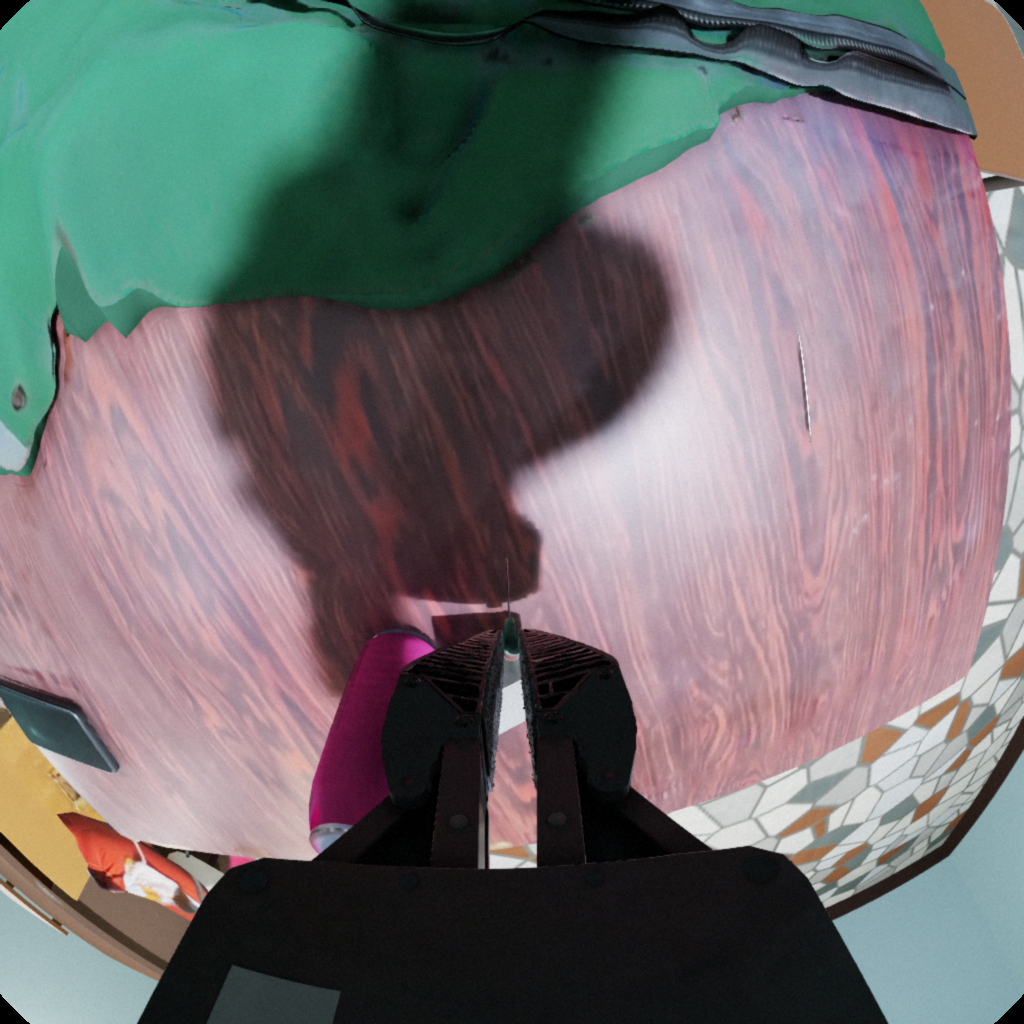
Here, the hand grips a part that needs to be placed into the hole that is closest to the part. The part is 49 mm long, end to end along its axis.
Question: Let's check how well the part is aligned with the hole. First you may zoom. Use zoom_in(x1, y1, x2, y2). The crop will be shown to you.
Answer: zoom_in(450, 600, 550, 700)
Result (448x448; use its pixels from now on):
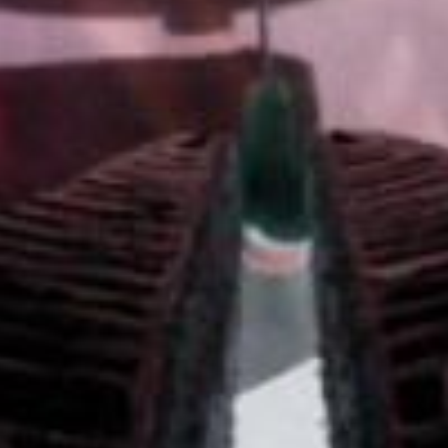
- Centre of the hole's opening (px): [270, 288]
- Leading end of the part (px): [277, 242]
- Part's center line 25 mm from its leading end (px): [263, 45]
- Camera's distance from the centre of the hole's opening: 19.2 cm
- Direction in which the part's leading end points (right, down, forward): [0.04, 0.82, 0.57]
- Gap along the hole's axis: 2.9 mm
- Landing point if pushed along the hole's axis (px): [278, 261]
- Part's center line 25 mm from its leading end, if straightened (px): [269, 53]
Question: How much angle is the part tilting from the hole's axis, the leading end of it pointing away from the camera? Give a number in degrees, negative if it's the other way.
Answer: -2
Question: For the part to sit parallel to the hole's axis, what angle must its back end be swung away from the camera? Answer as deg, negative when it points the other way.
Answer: -2
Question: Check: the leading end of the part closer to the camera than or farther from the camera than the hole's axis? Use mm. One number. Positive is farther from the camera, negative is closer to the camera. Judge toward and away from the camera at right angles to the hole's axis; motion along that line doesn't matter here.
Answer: 2.9
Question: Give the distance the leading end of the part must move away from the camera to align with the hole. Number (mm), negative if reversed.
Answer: -2.9
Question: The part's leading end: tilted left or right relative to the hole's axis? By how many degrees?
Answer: Right, 1°
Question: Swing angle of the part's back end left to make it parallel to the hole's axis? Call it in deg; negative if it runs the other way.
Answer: -1
